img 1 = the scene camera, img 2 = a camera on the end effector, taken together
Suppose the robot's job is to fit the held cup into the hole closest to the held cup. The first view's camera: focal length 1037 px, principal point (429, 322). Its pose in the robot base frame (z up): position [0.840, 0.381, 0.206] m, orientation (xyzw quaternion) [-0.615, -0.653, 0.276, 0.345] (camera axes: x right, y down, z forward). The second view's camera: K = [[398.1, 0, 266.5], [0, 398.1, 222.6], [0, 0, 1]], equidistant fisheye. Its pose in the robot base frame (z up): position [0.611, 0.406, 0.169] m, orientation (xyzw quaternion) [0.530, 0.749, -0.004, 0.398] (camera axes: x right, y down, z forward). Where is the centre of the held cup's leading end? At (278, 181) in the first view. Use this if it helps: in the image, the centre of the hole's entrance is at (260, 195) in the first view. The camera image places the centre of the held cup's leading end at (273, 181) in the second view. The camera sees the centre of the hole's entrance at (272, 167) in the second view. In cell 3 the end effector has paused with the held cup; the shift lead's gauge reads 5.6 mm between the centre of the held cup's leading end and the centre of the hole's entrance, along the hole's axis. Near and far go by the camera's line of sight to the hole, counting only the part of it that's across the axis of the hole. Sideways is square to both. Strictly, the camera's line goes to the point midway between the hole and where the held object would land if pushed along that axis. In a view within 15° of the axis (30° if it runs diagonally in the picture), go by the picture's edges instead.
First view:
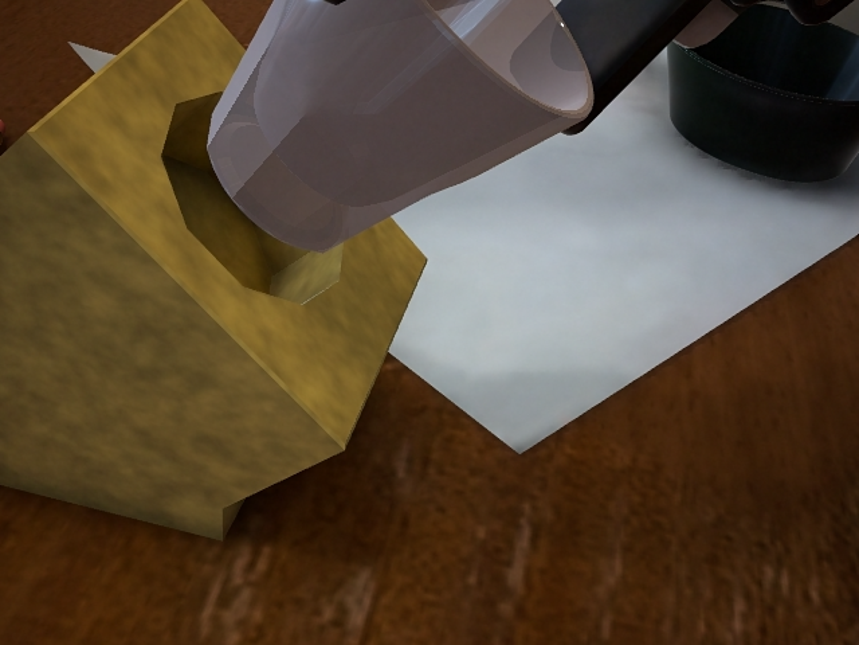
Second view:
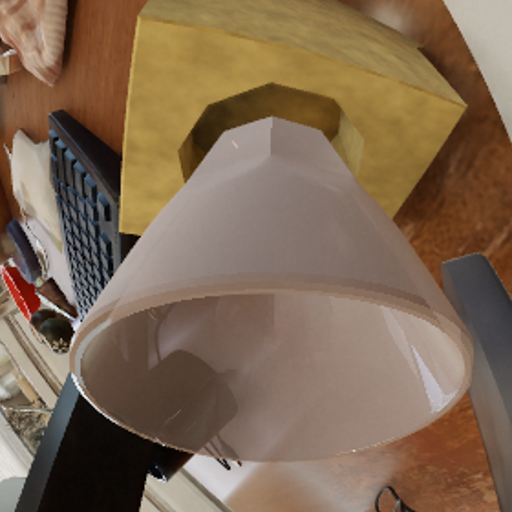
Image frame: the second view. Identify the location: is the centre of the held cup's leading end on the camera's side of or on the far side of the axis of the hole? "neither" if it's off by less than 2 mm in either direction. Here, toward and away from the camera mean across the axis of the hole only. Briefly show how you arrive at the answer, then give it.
The second view: leading end at (273, 181), hole at (272, 167)
The first view: leading end at (278, 181), hole at (260, 195)
Let g be the gap along the axis, d the offset away from the second view's camera, and s the offset to the right in the second view
s ≈ -0.2 mm
In the second view it looks 3.4 mm out along the axis: 0.64 g + 0.77 d = 3.4
In the first view it looks 4.5 mm out along the axis: 0.8 g - 0.5 d + 0.33 s = 4.5
Solving: g = 5.6 mm, d = -0.2 mm
So: neither

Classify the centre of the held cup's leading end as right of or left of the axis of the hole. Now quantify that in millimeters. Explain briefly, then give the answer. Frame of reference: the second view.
Leading end at (273, 181), hole at (272, 167)
Gap along the axis ≈ 5.6 mm
Pushed straight in, it lands at (271, 167)
Its miss has a component of 0.8 px left
Scale that way ≈ 3.96 px/mm
Offset = 0.8 / 3.96 = 0.2 mm
So: Left, 0.2 mm

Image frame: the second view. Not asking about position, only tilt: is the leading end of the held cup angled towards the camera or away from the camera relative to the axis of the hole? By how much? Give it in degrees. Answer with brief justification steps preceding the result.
Leading end at (273, 181)
50 mm back along its center line: (272, 370)
If it were straight, that would be at (297, 383)
The difference has a component of 13.5 px towards the camera
At about 2.11 px/mm, that's 13.5 / 2.11 = 6.4 mm
Its tail end leans asin(6.4 / 50) = 7° that way, so its leading end points away from the camera
So: Away, 7°

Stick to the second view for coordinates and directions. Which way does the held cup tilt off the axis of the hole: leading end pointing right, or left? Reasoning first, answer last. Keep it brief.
Leading end at (273, 181)
50 mm back along its center line: (272, 370)
If it were straight, that would be at (297, 383)
The difference has a component of 22.4 px left
At about 6.27 px/mm, that's 22.4 / 6.27 = 3.6 mm
Its tail end leans asin(3.6 / 50) = 4° that way, so its leading end points right
So: Right

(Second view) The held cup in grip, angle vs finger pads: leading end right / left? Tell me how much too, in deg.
Right, 1°
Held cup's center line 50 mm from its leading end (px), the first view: (452, 10)
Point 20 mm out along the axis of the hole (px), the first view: (329, 147)
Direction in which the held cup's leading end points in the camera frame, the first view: [-0.68, 0.53, 0.50]
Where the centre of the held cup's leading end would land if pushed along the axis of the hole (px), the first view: (260, 194)

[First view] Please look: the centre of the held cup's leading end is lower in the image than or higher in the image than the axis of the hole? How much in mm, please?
Higher, 0.3 mm
